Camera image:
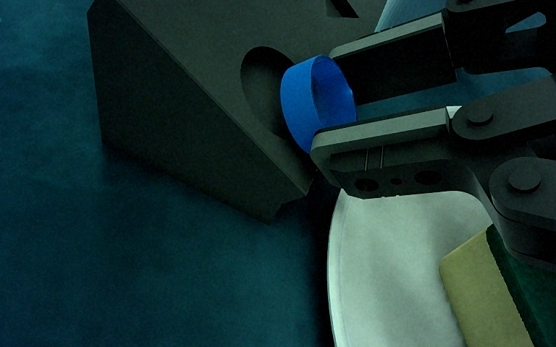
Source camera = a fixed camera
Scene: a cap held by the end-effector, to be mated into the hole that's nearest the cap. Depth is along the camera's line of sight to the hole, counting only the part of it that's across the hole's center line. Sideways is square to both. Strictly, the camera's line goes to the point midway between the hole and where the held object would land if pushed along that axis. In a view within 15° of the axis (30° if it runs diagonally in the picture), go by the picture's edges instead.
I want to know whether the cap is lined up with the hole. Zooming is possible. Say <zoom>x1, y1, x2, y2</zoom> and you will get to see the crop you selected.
<zoom>150, 0, 390, 240</zoom>
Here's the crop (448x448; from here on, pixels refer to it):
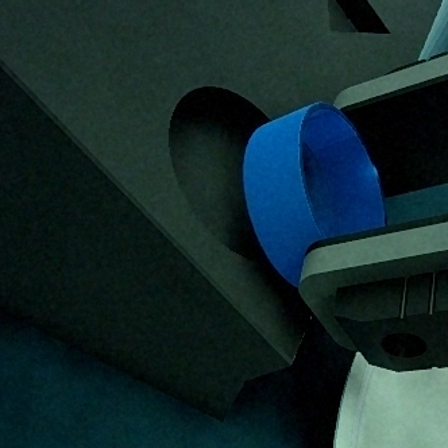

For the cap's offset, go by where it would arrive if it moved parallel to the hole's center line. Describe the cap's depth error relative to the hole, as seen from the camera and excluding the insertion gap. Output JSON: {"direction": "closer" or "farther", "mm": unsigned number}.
{"direction": "farther", "mm": 2.8}

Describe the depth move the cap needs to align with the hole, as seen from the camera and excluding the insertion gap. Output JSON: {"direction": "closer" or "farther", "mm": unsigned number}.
{"direction": "closer", "mm": 2.8}

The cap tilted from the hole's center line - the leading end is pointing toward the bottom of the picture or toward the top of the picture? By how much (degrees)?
9° up

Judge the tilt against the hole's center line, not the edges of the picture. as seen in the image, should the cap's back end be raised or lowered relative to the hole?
it should be raised.

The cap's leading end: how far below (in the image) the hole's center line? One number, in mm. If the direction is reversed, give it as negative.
9.4

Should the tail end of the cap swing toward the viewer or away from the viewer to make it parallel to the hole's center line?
Toward

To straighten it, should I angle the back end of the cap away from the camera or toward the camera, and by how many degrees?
Toward the camera, 6 degrees
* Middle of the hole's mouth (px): (243, 173)
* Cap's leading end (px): (293, 207)
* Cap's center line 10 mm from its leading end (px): (343, 191)
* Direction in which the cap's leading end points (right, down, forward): [-0.80, 0.19, 0.57]
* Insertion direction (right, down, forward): [-0.68, 0.28, 0.68]
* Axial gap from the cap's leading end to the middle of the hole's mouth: 3.7 mm
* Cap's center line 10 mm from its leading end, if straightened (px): (337, 184)
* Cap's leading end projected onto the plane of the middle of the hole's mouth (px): (278, 215)
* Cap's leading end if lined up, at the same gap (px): (258, 164)
